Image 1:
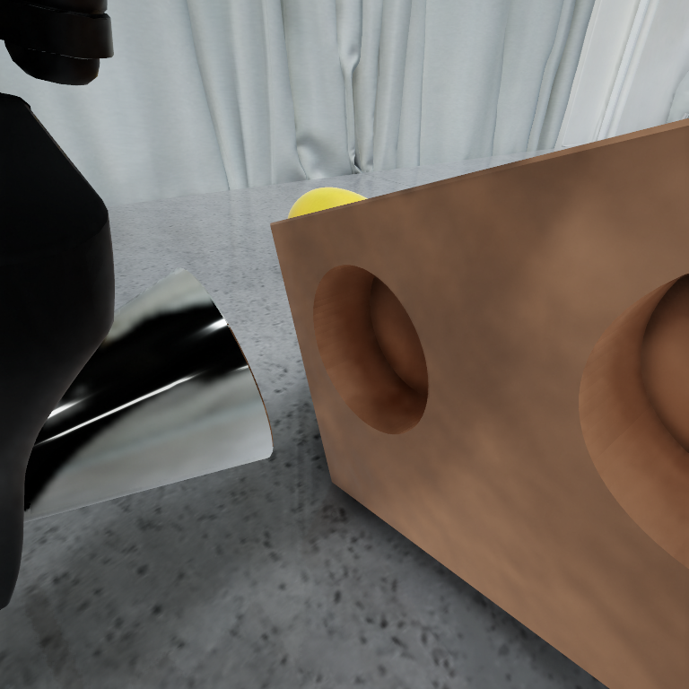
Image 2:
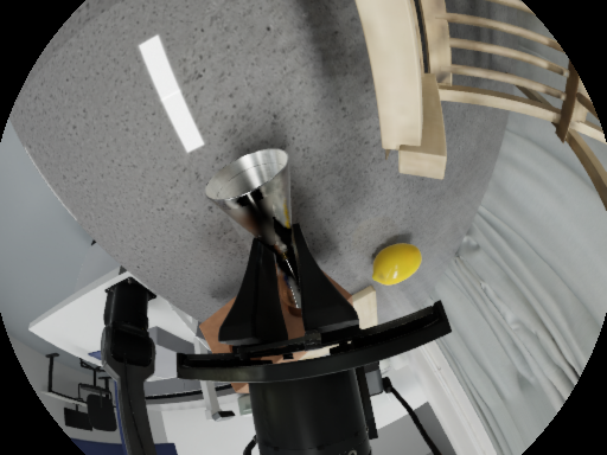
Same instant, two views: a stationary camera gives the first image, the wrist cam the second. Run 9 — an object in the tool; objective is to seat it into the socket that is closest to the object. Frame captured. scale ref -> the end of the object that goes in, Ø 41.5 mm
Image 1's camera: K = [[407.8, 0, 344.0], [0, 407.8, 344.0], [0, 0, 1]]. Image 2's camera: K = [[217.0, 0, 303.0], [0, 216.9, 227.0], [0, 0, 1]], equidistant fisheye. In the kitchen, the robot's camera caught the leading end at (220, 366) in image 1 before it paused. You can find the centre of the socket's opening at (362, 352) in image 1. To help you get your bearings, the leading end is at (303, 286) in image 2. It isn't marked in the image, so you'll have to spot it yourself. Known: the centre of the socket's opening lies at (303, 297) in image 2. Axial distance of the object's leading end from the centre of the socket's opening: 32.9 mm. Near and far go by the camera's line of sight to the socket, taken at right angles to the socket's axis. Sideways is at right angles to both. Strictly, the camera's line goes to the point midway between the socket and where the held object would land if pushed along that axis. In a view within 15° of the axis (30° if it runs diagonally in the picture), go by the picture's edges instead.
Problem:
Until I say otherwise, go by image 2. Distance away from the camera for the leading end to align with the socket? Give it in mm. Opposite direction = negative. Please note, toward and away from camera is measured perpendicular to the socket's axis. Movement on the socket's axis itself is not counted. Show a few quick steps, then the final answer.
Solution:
Image 2: leading end at (303, 286), socket at (303, 297)
Image 1: leading end at (220, 366), socket at (362, 352)
Let g be the gap along the axis, d the offset away from image 2's camera, and s the offset to the right in image 2
s ≈ 4.8 mm
In image 2 it looks 7.9 mm out along the axis: 0.45 g + 0.9 d - 0.02 s = 7.9
In image 1 it looks 27.5 mm out along the axis: 0.84 g + 0.32 d + 0.43 s = 27.5
Solving: g = 33.2 mm, d = -7.7 mm
So: 7.7
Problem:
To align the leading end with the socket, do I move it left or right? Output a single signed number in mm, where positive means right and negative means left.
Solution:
-4.8
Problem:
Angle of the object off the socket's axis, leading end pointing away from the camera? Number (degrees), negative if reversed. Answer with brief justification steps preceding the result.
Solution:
If it were straight, the object would be seen about 29° from end-on
It's seen about 34° from end-on
Its back end leans 34 - 29 = 5° away from the camera, so its leading end points towards the camera
So: -5
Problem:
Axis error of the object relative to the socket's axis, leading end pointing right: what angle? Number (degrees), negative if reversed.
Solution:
0
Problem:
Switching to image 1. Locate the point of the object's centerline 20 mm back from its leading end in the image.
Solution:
(117, 412)
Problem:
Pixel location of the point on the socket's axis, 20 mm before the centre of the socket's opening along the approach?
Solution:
(291, 382)
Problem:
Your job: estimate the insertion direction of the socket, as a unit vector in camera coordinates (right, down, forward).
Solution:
[0.80, -0.32, 0.51]
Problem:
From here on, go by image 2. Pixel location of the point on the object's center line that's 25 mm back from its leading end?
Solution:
(294, 270)
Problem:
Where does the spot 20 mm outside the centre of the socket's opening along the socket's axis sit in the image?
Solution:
(298, 288)
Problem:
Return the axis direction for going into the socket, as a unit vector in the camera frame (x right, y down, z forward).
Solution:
[0.22, 0.65, 0.73]
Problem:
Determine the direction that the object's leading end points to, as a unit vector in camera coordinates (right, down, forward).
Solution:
[0.26, 0.70, 0.67]
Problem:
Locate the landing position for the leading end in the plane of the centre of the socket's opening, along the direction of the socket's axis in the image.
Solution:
(310, 300)
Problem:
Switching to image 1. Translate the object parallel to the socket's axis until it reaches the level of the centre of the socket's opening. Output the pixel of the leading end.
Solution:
(348, 318)
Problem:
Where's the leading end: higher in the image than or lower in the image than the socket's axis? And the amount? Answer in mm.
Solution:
8.8 mm higher
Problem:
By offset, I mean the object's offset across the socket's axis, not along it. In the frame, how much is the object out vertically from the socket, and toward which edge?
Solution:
8.8 mm, toward the top edge
